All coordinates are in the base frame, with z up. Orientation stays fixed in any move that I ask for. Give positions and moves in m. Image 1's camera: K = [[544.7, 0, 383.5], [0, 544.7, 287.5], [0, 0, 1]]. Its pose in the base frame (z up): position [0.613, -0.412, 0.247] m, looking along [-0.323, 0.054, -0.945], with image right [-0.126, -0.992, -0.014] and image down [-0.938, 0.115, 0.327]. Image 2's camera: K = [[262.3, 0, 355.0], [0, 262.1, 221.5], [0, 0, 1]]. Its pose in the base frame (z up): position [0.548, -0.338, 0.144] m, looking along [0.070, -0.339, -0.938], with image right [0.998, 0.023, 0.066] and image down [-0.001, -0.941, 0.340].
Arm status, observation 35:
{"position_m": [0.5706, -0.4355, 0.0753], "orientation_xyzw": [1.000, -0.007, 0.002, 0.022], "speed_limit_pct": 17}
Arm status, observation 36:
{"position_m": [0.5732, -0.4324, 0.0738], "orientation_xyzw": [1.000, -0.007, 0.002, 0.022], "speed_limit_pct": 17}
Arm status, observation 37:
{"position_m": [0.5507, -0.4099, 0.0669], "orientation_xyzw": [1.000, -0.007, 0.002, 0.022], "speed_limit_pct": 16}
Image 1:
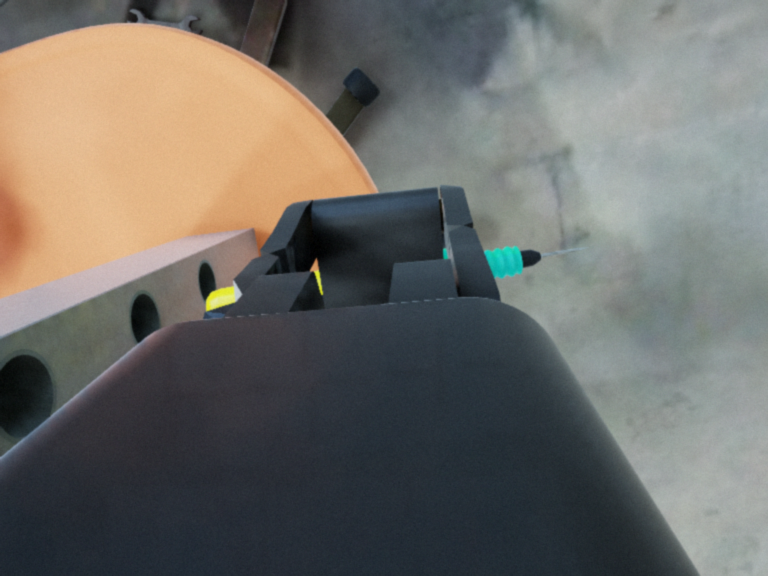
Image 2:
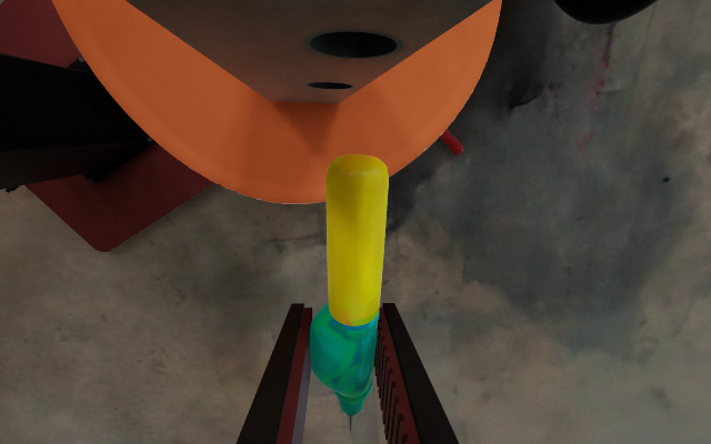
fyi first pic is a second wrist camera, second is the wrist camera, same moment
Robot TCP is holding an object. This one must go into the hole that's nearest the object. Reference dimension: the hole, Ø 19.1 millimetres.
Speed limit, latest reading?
16%

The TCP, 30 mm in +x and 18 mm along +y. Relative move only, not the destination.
[0.0300, 0.0180, 0.0000]

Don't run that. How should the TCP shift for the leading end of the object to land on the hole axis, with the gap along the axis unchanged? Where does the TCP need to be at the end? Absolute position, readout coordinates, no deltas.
[0.5495, -0.4099, 0.0632]
